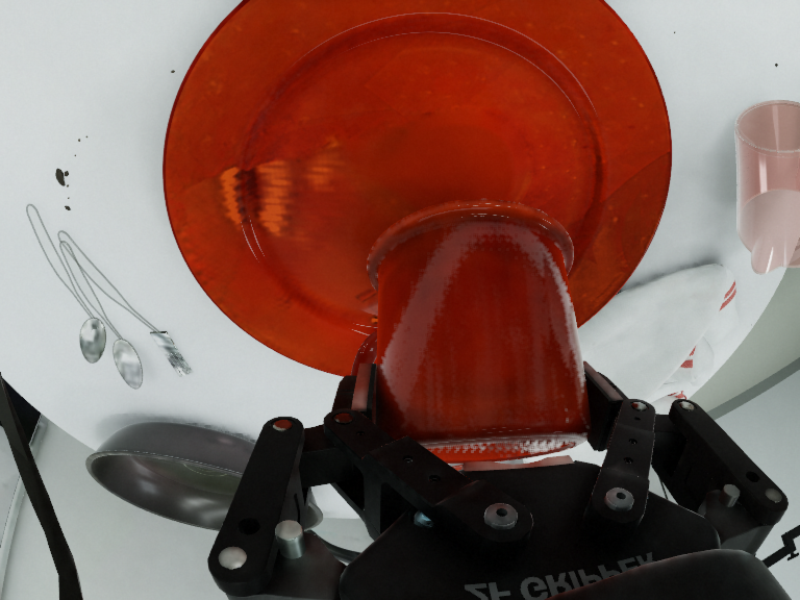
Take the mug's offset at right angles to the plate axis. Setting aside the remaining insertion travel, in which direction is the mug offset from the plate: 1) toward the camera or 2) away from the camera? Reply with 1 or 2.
2
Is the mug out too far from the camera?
Yes
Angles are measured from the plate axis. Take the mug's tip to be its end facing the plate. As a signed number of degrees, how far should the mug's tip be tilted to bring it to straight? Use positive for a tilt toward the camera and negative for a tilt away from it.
-16°
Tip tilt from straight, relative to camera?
16° toward the camera.
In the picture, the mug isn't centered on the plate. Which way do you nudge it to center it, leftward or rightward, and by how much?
Leftward, 20.6 mm
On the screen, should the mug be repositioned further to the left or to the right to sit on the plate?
It should be repositioned further to the left.
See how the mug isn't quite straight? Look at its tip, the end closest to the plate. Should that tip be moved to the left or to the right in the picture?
Left
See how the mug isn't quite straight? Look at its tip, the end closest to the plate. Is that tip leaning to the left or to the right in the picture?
Right
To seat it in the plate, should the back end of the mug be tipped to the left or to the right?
right
